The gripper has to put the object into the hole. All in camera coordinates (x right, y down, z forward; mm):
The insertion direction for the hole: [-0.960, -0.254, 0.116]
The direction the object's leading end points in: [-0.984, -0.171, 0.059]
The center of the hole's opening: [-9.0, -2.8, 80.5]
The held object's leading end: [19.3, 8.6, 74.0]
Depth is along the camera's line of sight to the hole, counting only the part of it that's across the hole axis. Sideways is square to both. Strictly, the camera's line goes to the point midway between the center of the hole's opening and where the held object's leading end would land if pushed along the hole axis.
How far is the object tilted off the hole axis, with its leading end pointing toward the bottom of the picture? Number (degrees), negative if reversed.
+5
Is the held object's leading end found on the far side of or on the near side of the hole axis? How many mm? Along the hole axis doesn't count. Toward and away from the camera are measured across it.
3 mm to the near side
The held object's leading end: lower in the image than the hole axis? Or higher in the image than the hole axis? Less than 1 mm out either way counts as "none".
Lower
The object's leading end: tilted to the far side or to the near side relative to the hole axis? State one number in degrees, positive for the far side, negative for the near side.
-3
